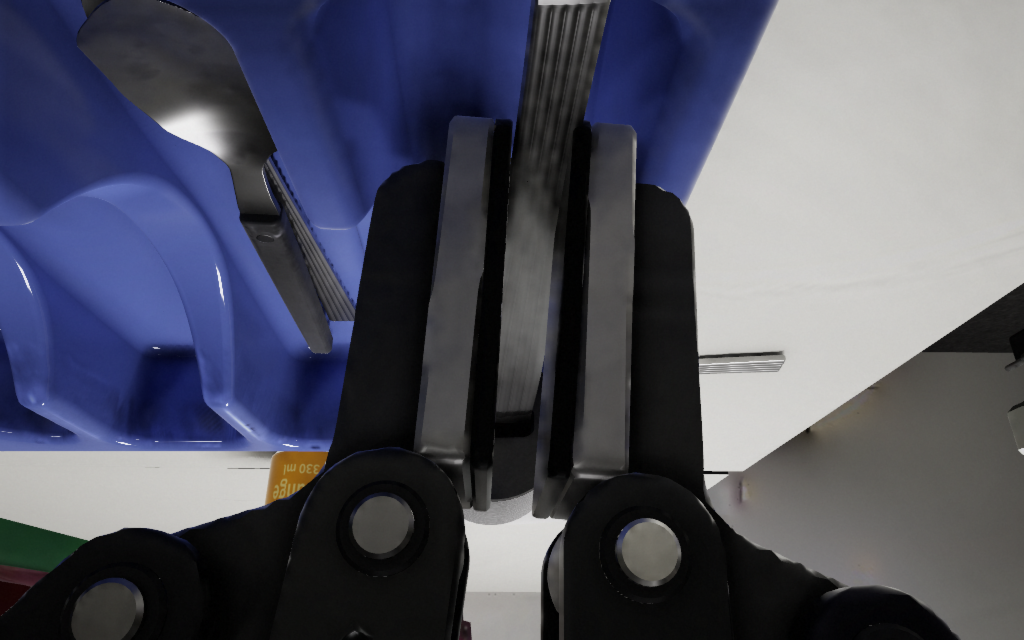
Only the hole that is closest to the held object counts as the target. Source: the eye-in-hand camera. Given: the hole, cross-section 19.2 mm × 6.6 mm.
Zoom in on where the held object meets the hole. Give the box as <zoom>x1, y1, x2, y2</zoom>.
<zoom>390, 290, 580, 480</zoom>
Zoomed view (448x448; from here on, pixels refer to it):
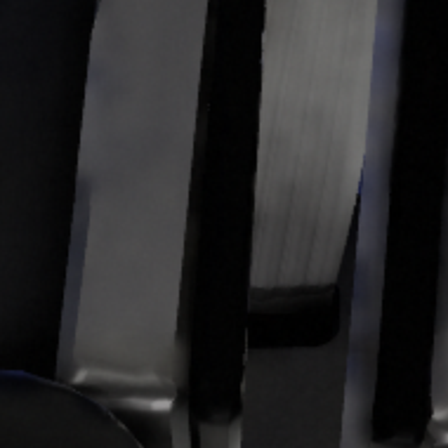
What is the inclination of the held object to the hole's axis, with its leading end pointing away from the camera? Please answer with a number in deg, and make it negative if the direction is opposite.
-1
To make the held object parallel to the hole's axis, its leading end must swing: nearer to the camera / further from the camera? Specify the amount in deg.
1° further
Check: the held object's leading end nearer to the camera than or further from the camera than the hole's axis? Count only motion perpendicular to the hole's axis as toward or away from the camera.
further
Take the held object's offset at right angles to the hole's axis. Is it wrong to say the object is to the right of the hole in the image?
No
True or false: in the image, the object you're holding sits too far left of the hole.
False
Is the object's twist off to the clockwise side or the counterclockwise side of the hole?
counterclockwise
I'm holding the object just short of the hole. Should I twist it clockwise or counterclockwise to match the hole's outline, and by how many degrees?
Clockwise, 7 degrees.
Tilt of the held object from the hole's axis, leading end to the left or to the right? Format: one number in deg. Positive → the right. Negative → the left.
-1
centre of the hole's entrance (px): [242, 315]
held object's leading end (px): [262, 295]
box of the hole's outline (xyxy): [145, 282, 340, 348]
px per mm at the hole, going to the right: 10.1
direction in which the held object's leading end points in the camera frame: [-0.06, 0.44, 0.90]
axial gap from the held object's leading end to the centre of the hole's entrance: 1 mm
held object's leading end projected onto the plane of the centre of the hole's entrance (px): [261, 299]
